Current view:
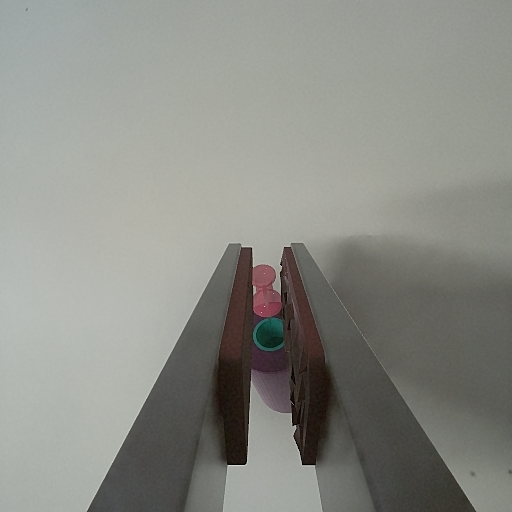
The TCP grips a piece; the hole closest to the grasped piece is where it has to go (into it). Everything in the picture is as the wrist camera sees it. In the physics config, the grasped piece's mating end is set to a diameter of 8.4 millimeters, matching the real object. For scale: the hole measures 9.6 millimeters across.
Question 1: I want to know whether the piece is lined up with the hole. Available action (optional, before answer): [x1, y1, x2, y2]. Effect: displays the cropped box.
[210, 250, 320, 360]
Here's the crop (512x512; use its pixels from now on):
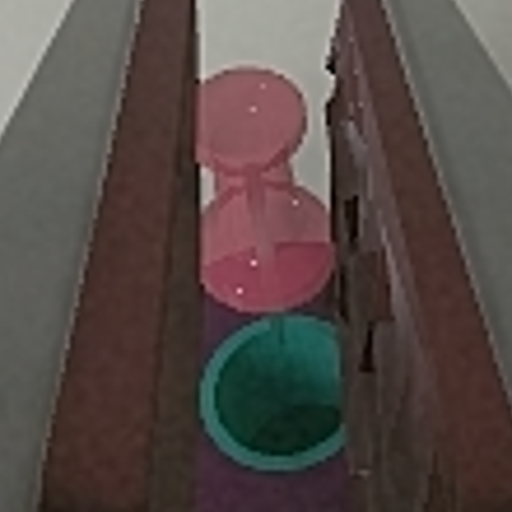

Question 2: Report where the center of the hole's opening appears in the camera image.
[284, 388]

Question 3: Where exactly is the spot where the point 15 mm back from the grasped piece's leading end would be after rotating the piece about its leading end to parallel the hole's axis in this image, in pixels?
[237, 209]

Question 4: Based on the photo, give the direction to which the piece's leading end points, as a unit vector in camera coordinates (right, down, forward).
[0.13, 0.72, 0.69]

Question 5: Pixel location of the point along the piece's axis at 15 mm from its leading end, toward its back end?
[258, 207]

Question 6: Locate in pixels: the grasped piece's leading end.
[281, 345]

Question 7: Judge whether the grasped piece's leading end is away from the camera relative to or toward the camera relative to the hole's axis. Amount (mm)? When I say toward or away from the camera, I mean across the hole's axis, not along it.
Away, 2.4 mm

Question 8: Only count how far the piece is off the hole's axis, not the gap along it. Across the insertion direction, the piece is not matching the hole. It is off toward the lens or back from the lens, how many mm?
Back from the lens, 2.4 mm.

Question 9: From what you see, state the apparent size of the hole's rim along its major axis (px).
144 px

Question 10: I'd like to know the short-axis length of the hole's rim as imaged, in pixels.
127 px

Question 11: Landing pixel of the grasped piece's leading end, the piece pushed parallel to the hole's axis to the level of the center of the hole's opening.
[284, 355]

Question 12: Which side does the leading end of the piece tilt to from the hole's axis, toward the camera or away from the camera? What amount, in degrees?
Away, 1°

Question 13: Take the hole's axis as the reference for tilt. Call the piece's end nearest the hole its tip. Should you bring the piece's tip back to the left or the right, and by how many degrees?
The right, 5°
